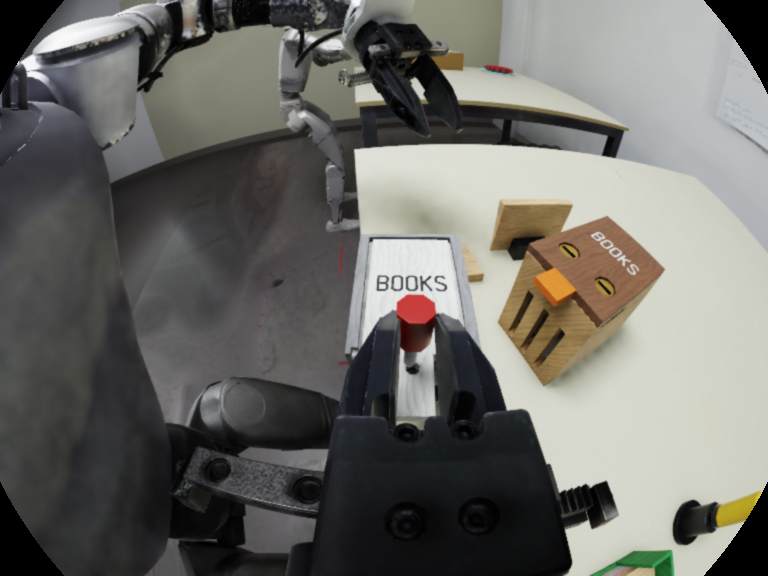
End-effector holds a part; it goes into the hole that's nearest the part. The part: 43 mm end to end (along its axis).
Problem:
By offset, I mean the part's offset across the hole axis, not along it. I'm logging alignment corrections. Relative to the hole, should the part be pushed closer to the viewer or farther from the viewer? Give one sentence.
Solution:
It should be pushed farther from the viewer.
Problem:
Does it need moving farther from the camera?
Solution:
Yes.
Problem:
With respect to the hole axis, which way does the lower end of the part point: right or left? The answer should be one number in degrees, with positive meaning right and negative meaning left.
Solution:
-2
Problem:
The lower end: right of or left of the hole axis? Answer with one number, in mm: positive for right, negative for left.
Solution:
-2
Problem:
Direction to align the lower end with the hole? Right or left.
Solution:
Right
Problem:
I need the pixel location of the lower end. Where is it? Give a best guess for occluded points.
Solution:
(409,364)
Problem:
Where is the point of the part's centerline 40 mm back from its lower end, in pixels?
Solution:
(415,313)
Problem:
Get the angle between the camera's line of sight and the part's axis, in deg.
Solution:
30°
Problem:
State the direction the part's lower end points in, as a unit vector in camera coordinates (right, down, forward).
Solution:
[0.00, 0.71, 0.71]
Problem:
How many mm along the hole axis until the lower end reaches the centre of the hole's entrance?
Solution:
7 mm
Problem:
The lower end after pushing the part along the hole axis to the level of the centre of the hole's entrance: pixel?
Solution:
(408,371)
